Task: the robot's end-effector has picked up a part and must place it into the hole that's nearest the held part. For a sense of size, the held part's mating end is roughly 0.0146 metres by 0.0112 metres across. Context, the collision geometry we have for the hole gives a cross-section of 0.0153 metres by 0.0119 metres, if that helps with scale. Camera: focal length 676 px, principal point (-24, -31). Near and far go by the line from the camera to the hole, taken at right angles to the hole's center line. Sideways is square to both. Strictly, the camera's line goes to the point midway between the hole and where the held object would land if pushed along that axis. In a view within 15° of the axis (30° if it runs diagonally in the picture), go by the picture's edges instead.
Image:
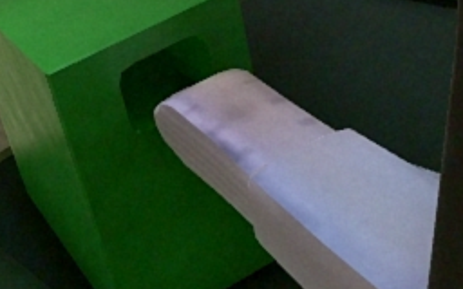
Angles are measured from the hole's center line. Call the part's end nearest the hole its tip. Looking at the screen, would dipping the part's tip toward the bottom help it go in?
Yes
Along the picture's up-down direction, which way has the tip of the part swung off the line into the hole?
Upward
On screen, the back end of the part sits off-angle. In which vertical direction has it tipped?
Down
